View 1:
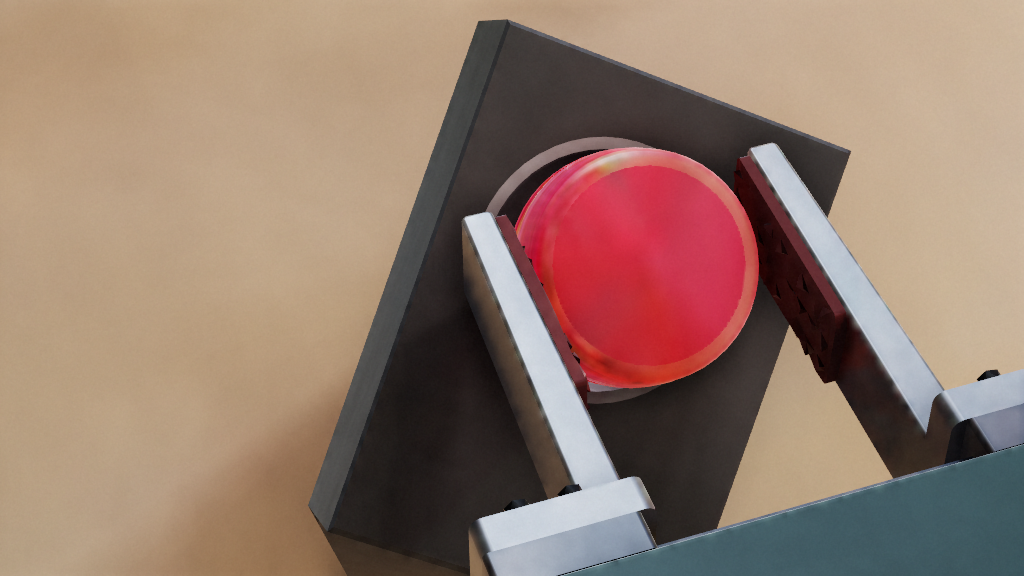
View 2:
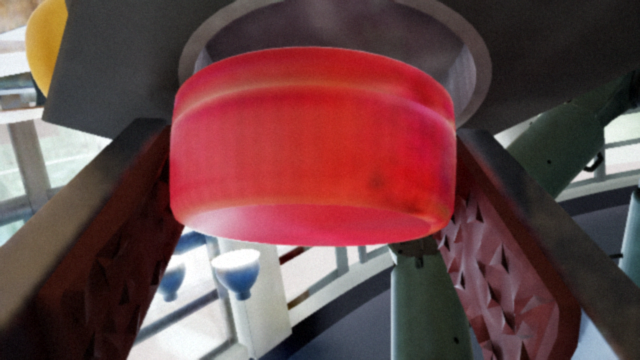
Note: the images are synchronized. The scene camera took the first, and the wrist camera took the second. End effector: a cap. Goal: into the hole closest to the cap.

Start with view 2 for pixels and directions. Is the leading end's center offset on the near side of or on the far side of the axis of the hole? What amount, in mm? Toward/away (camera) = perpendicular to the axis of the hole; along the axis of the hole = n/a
0.1 mm to the near side
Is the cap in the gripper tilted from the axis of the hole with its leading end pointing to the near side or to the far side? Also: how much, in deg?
7.7° to the near side
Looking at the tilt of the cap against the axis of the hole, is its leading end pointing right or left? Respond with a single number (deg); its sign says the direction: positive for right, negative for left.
+0.4
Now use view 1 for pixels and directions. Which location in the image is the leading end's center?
(622, 268)
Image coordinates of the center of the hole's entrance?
(601, 271)
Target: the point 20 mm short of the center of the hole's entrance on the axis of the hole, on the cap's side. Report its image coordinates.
(635, 283)
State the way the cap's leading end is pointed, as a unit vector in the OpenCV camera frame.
[-0.21, 0.02, 0.98]
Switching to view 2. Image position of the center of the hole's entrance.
(333, 99)
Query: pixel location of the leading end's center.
(314, 119)
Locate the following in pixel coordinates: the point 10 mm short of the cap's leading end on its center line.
(313, 181)
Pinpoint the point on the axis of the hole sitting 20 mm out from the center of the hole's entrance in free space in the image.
(333, 220)
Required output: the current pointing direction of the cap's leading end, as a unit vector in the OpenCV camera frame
[0.02, -0.96, 0.27]
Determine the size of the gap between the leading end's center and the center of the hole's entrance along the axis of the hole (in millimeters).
3.6
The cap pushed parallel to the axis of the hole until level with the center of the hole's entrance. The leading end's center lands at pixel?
(314, 99)
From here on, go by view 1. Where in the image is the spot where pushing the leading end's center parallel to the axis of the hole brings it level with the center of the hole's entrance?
(616, 266)
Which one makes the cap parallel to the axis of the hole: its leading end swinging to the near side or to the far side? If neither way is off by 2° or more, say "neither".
near side
